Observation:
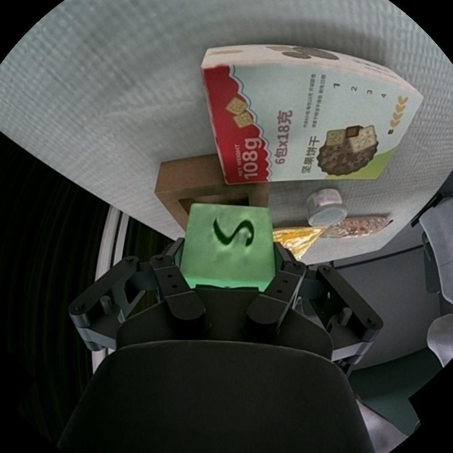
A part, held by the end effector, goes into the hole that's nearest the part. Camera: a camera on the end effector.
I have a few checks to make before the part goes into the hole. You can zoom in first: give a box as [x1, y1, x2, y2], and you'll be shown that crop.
[150, 140, 330, 320]
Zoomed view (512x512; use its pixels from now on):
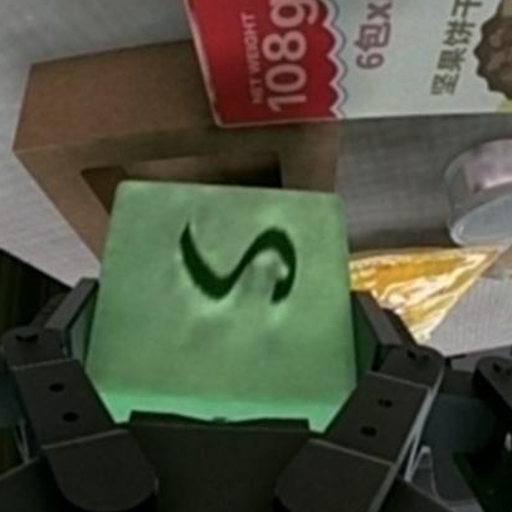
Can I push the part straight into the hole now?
No. Swing the part's tail end 4° right and 10° to the far side, pivoting on its leading end. Turn it 9° counterclockwise, as seen from its tail end. Move the part 0.013 m left and 0.014 m to the far side. Then slide it straight in.
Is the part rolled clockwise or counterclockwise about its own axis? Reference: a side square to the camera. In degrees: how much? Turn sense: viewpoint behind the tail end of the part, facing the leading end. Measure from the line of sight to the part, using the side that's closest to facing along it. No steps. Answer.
1° clockwise
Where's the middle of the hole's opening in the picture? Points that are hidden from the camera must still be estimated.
(194, 206)
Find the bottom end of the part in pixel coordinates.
(228, 246)
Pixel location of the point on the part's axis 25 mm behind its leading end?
(225, 308)
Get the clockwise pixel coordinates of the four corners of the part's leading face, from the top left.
(118, 177), (347, 191), (310, 298), (137, 288)
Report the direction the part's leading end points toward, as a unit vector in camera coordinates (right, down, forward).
[0.05, -0.82, 0.57]
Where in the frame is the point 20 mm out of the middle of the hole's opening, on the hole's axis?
(194, 251)
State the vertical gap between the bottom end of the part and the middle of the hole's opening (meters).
0.025
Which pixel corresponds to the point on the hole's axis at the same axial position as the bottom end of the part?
(194, 263)
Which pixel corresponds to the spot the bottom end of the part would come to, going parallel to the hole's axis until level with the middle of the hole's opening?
(225, 187)
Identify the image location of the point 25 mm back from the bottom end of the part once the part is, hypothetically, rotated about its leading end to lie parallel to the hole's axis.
(230, 313)
